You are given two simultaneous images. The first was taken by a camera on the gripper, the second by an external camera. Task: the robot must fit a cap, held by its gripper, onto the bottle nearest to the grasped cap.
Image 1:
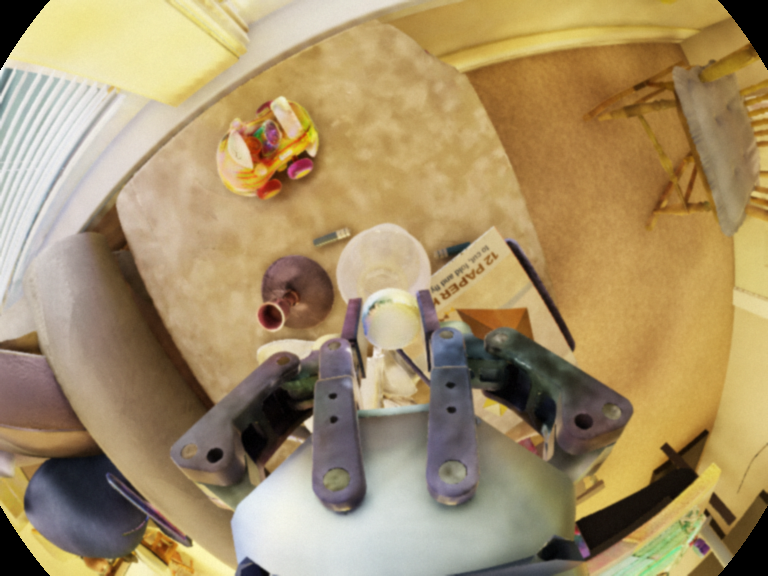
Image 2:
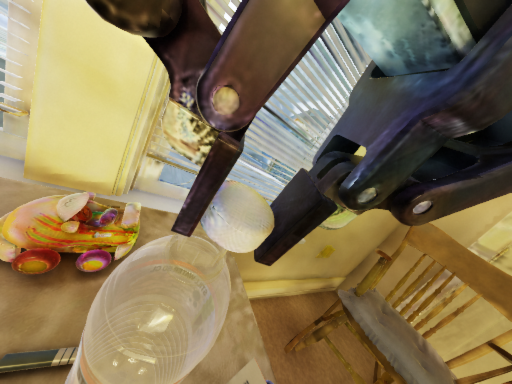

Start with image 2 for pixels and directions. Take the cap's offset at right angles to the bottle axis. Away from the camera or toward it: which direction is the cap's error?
Toward the camera.
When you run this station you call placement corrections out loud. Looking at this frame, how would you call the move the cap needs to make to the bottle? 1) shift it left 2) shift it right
1
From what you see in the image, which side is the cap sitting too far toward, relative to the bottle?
The right
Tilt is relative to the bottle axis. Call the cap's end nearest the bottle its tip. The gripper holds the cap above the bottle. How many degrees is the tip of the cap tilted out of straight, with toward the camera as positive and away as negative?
-12°
